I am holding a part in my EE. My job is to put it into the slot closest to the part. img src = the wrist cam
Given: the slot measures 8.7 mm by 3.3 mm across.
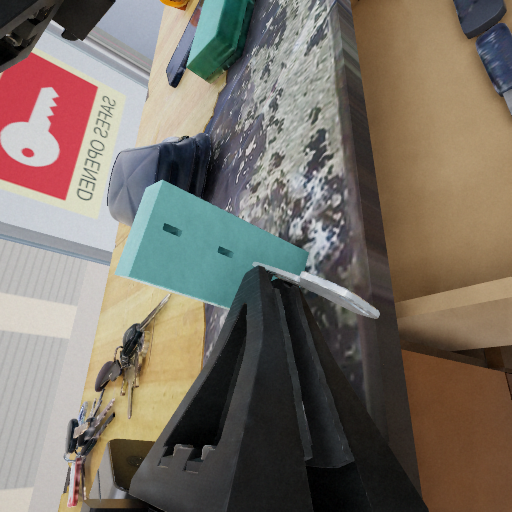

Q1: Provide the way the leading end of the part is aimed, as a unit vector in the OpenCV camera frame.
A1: [-0.48, -0.15, 0.86]
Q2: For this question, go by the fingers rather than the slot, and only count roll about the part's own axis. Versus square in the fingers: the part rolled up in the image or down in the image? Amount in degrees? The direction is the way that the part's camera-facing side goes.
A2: Up, 11 deg
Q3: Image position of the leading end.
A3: [254, 264]
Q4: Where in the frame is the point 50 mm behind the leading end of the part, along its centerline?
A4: [335, 294]
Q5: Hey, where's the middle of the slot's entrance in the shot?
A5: [225, 252]
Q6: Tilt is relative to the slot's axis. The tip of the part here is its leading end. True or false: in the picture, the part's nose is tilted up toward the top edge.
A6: True
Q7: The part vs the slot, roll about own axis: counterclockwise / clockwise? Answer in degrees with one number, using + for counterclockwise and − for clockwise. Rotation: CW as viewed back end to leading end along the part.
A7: -9
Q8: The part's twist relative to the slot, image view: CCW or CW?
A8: CW
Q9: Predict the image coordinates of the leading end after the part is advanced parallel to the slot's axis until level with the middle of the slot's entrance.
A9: [224, 264]
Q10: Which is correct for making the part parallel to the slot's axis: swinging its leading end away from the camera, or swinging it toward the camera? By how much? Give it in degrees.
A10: Toward, 6 deg
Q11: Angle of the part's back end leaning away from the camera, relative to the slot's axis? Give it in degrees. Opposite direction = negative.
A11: -6
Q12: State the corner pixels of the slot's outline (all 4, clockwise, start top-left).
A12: [219, 245], [233, 252], [232, 258], [217, 252]
